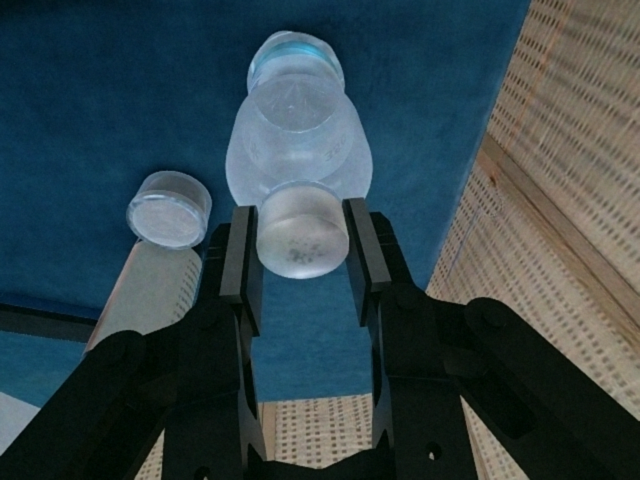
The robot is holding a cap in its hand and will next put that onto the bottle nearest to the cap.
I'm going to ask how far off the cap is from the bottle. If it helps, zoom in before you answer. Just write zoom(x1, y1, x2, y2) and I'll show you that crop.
zoom(220, 140, 370, 290)
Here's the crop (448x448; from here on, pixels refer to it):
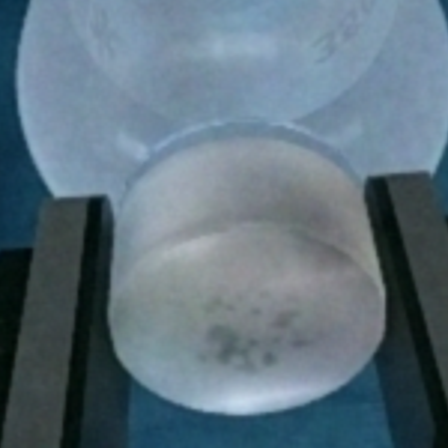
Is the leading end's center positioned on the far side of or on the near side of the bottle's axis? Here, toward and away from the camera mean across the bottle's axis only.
Near side
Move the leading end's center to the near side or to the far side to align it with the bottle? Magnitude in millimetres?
Far side, 2 mm
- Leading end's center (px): (243, 239)
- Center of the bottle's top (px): (245, 227)
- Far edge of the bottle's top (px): (249, 314)
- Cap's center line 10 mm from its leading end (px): (247, 300)
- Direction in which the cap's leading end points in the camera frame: [-0.09, -0.72, 0.69]
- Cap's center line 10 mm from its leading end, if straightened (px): (246, 300)
